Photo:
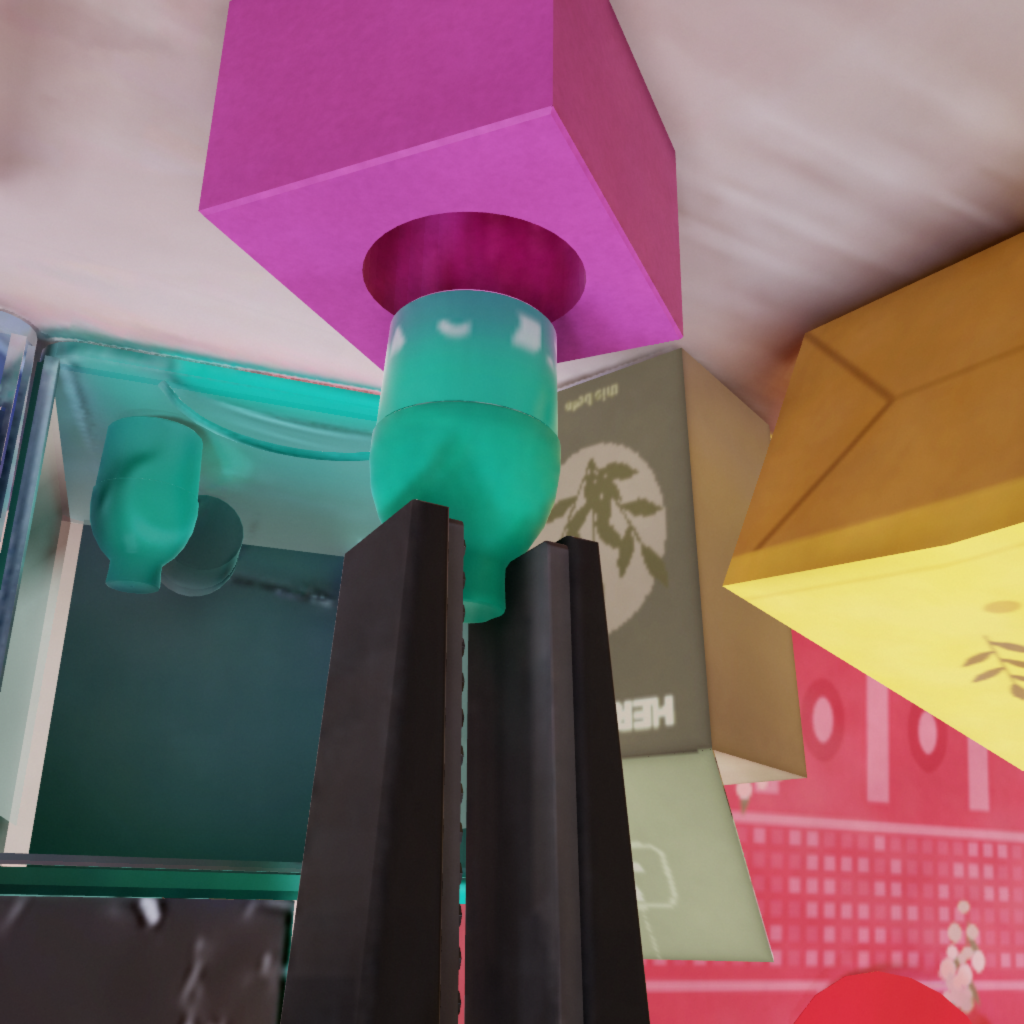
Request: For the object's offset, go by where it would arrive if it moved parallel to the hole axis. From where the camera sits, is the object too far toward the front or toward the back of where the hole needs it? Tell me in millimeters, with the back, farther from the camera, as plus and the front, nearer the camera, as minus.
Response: +2.8 mm
